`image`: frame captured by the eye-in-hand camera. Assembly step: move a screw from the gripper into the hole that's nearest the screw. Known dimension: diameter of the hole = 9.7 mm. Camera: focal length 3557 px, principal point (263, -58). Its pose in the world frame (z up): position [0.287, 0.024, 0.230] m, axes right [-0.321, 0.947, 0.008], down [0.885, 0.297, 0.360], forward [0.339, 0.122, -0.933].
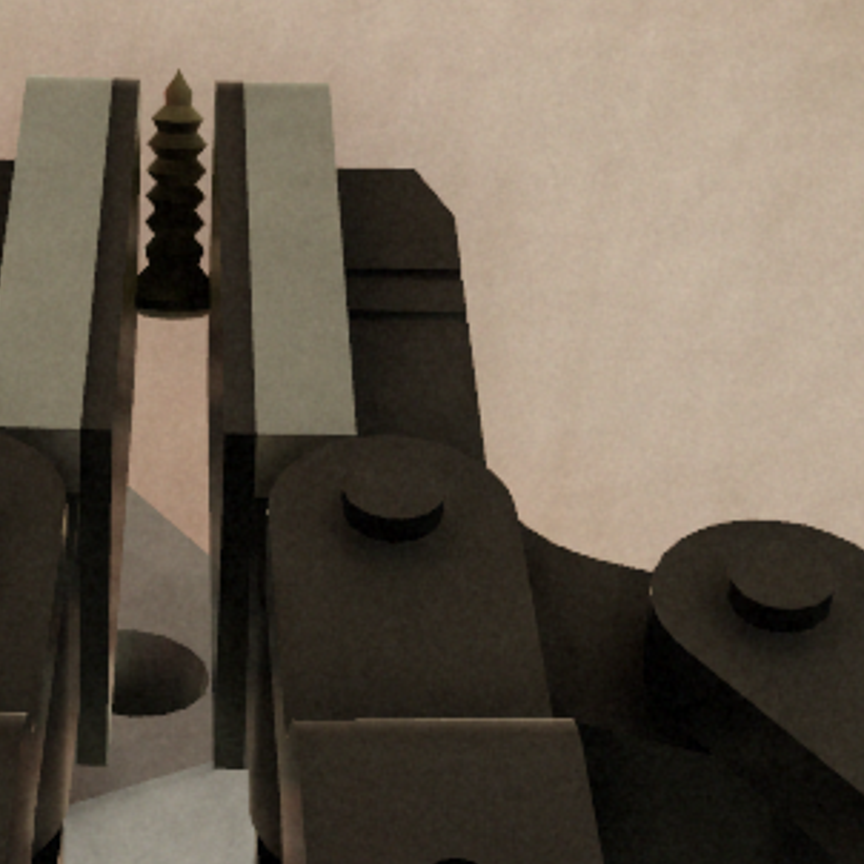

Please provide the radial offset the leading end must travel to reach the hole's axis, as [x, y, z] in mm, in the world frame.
[0.1, -0.3, 2.0]
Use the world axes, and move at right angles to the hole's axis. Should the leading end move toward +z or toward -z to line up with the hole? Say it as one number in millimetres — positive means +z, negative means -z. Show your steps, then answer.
Move to the right ≈ -0.2 mm, along [-0.22, 0.97, 0.03]
Move further from the camera ≈ -2.0 mm, along [-0.01, 0.03, -1.00]
z: -0.2 × 0.03 + -2.0 × -1.0 = 2.0 mm
=> +2.0
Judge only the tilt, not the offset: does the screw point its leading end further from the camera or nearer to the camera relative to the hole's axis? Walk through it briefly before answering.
If it were straight, the screw would be seen about 63° from end-on
It's seen about 78° from end-on
Its back end leans 78 - 63 = 15° further from the camera, so its leading end points nearer to the camera
=> nearer
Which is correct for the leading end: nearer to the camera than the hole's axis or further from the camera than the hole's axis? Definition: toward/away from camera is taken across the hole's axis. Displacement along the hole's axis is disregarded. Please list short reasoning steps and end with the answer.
Leading end at (172, 313), hole at (131, 672)
Gap along the axis ≈ 24.1 mm
Pushed straight in, it lands at (136, 655)
Its miss has a component of 17.8 px further from the camera
Scale that way ≈ 8.75 px/mm
Offset = 17.8 / 8.75 = 2.0 mm
=> further
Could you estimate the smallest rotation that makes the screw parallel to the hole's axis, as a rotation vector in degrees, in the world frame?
[-3, 15, -4]
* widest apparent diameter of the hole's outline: 158 px
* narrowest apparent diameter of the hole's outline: 86 px
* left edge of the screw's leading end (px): (121, 312)
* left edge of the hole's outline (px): (52, 664)
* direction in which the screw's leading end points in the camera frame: [-0.03, 0.99, 0.10]
